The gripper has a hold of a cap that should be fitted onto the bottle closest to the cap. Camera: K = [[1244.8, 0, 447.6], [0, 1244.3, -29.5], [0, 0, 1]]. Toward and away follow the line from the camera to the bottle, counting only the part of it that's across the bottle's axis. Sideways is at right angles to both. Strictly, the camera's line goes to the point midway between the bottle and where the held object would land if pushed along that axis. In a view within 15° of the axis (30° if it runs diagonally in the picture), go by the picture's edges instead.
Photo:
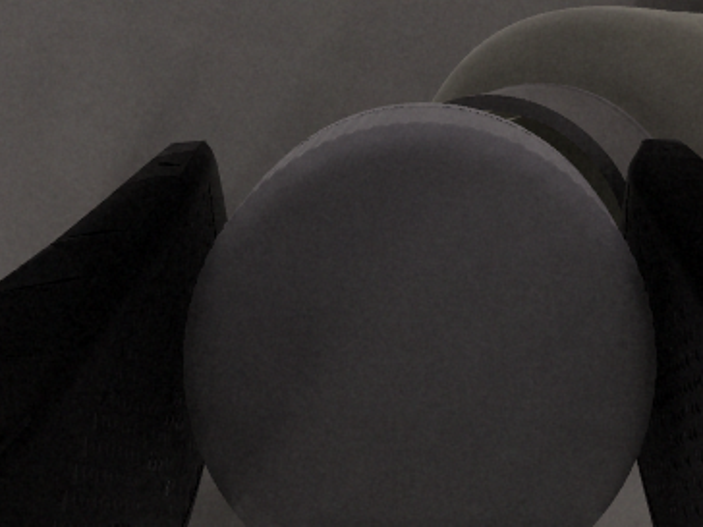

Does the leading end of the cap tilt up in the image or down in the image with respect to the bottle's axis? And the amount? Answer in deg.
11 degrees up

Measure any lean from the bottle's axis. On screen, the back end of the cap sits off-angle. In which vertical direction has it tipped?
Down

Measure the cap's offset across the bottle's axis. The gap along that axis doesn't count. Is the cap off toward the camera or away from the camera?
away from the camera

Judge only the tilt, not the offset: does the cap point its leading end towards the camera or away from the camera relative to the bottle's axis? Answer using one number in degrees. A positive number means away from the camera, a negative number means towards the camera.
19

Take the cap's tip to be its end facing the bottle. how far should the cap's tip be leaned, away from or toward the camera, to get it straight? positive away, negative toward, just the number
-19°
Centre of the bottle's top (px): (491, 252)
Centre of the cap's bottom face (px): (424, 311)
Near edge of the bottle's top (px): (627, 182)
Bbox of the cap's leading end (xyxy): [215, 102, 632, 522]
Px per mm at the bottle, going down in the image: 9.7
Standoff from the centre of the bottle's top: 16.8 mm
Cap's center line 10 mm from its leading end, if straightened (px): (378, 336)
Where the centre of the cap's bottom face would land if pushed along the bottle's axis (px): (486, 277)
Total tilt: 22 degrees
